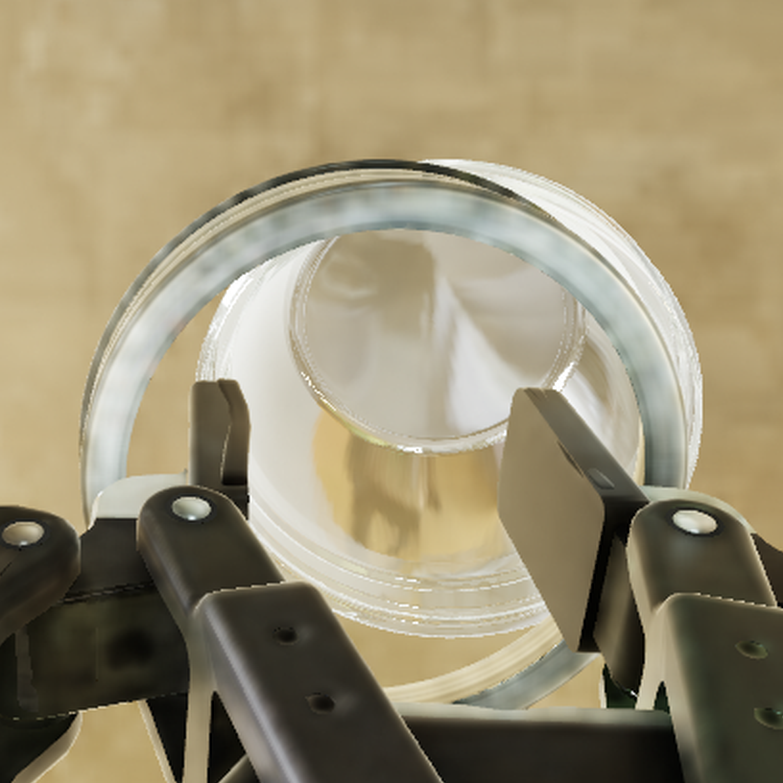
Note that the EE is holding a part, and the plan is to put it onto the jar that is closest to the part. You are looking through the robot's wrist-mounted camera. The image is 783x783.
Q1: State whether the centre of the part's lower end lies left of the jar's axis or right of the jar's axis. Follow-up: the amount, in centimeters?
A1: 1.18 cm left
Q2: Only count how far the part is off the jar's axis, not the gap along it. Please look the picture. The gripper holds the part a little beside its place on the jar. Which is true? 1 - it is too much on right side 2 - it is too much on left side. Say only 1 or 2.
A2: 2
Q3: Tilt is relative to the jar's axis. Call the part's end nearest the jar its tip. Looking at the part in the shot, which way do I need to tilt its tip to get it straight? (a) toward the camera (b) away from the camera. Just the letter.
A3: a
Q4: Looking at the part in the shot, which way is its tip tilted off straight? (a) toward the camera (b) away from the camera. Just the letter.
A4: b
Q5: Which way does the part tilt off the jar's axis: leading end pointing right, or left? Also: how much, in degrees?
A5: 12 deg left
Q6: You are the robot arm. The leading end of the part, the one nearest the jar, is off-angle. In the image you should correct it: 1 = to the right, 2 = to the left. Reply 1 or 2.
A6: 1
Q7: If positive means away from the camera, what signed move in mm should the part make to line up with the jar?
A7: +5.3 mm
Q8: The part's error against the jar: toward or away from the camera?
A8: Toward
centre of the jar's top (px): (437, 431)
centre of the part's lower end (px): (363, 446)
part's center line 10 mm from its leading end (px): (374, 469)
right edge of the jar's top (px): (703, 441)
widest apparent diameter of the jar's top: 505 px
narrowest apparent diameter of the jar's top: 445 px
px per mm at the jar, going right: 6.1
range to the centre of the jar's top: 19.5 cm
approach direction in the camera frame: [0.22, -0.35, 0.91]
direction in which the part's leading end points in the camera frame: [0.02, -0.27, 0.96]
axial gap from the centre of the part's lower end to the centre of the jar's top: 1.87 cm
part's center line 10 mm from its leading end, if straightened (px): (360, 474)
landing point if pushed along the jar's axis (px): (367, 400)
